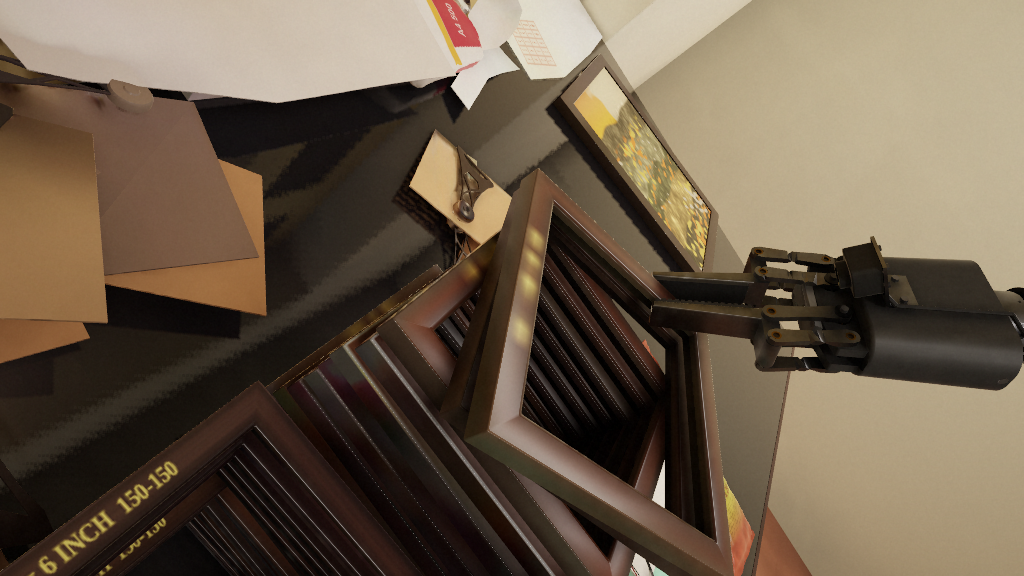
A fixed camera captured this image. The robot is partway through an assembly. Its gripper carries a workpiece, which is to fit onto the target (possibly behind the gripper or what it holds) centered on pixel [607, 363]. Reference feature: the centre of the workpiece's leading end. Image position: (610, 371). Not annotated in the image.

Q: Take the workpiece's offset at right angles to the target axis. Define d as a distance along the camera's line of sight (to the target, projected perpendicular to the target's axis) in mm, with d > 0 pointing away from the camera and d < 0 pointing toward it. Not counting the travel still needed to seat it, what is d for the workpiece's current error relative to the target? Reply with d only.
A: -10
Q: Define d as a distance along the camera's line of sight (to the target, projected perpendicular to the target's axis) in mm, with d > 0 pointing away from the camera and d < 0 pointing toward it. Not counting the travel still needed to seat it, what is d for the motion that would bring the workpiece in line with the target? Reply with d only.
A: 10
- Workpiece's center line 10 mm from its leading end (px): (624, 365)
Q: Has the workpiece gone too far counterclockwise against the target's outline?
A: Yes
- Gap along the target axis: 5 mm
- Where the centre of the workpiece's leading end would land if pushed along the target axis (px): (603, 374)
